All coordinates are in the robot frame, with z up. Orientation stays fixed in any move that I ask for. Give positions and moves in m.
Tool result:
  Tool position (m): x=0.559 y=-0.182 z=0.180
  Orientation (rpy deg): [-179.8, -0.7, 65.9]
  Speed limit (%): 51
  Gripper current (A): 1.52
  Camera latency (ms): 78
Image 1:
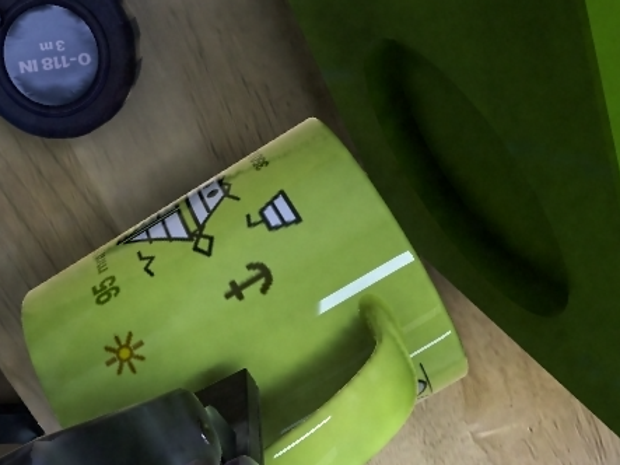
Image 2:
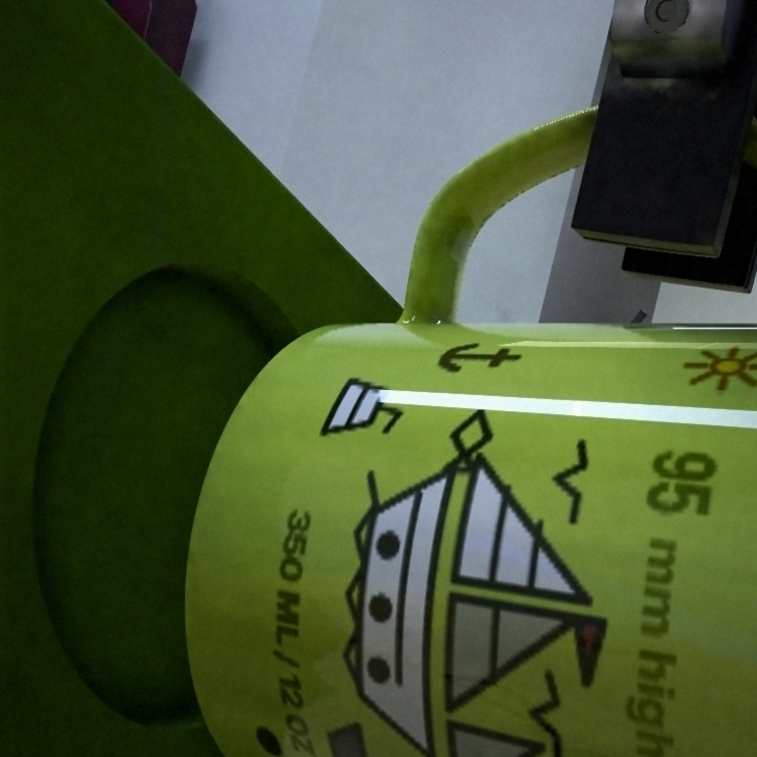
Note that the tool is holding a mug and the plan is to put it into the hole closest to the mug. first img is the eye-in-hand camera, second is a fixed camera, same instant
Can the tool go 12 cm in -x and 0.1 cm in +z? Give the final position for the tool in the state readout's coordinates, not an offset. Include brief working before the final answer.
Now at x=0.559 y=-0.182 z=0.180
Move by x=-0.120 y=0.000 z=0.001
x: 0.559 - 0.120 = 0.439
y: -0.182 + 0.000 = -0.182
z: 0.180 + 0.001 = 0.181
Answer: x=0.439 y=-0.182 z=0.181
